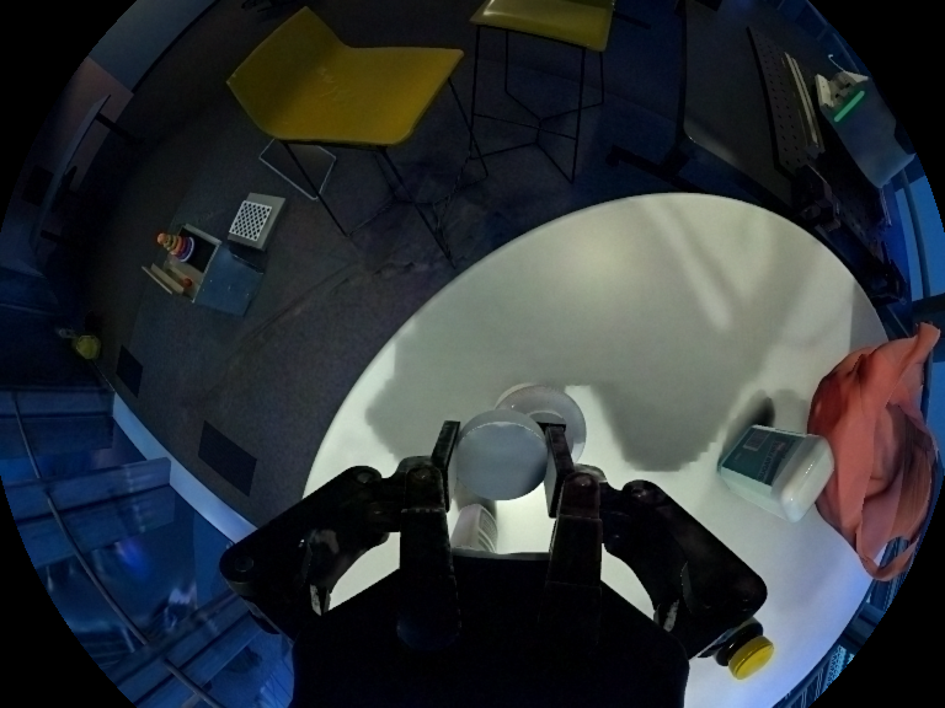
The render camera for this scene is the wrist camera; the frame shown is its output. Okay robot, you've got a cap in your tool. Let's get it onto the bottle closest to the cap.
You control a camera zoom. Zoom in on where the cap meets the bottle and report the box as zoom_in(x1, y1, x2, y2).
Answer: zoom_in(360, 370, 610, 620)
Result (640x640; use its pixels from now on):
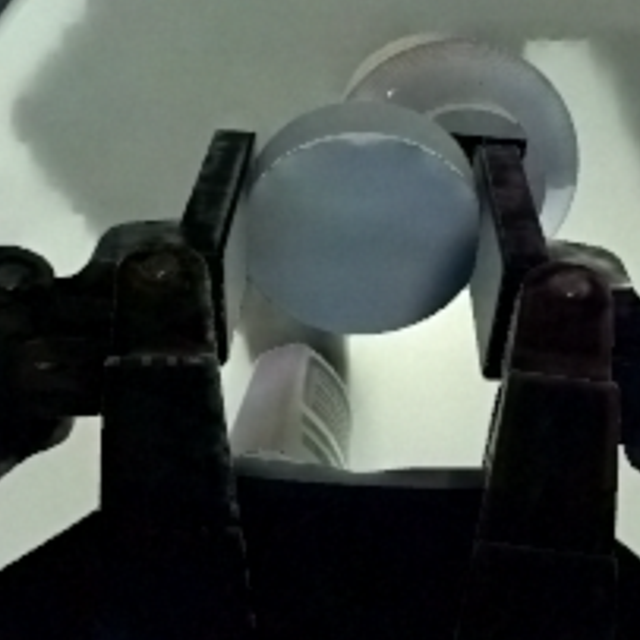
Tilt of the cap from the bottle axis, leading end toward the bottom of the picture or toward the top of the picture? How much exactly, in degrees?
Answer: up, 19 degrees
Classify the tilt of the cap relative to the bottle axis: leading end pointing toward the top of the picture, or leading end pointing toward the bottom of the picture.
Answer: up
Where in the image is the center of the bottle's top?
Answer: [465, 189]
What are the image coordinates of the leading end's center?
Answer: [361, 204]
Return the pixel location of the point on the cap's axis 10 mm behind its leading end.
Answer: [361, 236]
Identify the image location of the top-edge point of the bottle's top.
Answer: [467, 107]
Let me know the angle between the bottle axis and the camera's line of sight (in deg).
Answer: 13 degrees
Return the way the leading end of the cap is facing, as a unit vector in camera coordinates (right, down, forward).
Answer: [0.09, -0.26, 0.96]
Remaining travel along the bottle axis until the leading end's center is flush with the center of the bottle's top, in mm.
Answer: Unclear from nearly end-on: about 8 to 26 mm. A side view would settle it.
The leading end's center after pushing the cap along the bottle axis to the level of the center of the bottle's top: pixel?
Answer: [362, 186]
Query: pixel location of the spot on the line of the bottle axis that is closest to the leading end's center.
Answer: [475, 207]
